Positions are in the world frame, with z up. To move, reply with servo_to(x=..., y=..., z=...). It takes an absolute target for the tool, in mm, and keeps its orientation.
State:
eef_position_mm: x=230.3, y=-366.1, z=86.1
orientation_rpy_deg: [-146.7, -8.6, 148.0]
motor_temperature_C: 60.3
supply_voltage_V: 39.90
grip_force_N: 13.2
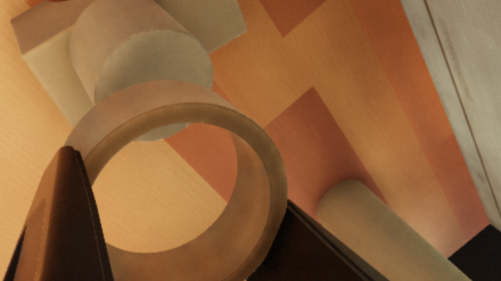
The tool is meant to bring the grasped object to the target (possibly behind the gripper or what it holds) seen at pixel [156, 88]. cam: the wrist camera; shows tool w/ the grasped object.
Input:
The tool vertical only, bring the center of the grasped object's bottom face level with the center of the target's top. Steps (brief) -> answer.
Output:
Now at x=230.3, y=-366.1, z=86.1
Move by x=0.0, y=0.0, z=-22.3
x: 230.3 + 0.0 = 230.3
y: -366.1 + 0.0 = -366.1
z: 86.1 - 22.3 = 63.8
Final answer: servo_to(x=230.3, y=-366.1, z=63.8)
